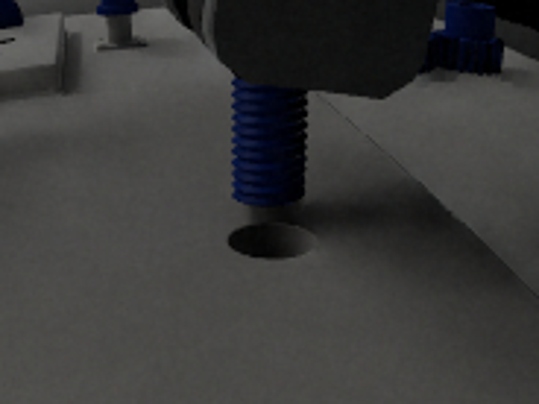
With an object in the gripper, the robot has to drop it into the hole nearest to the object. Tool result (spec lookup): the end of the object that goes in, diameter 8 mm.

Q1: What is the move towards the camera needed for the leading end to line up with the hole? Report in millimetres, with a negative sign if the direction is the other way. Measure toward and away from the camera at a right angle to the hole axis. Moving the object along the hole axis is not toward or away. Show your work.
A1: Leading end at (268, 194), hole at (272, 239)
Gap along the axis ≈ 2.1 mm
Pushed straight in, it lands at (268, 212)
Its miss has a component of 26.8 px away from the camera
Scale that way ≈ 3.62 px/mm
Offset = 26.8 / 3.62 = 7.4 mm
So: 7.4
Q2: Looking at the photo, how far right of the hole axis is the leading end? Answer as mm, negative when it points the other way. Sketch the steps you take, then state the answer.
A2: Leading end at (268, 194), hole at (272, 239)
Gap along the axis ≈ 2.1 mm
Pushed straight in, it lands at (268, 212)
Its miss has a component of 4.1 px left
Scale that way ≈ 9.3 px/mm
Offset = 4.1 / 9.3 = 0.4 mm
So: -0.4
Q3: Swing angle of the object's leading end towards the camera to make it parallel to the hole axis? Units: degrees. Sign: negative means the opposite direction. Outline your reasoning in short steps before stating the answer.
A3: If it were straight, the object would be seen about 69° from end-on
It's seen about 70° from end-on
Its top leans 70 - 69 = 1° away from the camera, so its leading end points towards the camera
So: -1
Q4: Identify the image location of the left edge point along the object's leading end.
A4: (231, 194)
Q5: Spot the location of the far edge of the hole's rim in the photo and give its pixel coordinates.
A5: (272, 222)
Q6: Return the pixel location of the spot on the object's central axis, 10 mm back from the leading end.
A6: (269, 108)
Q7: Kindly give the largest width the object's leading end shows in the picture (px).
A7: 73 px
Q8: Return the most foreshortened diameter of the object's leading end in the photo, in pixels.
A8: 25 px
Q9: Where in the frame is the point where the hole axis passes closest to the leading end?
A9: (272, 220)
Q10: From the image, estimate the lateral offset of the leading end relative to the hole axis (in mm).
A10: 7.4 mm
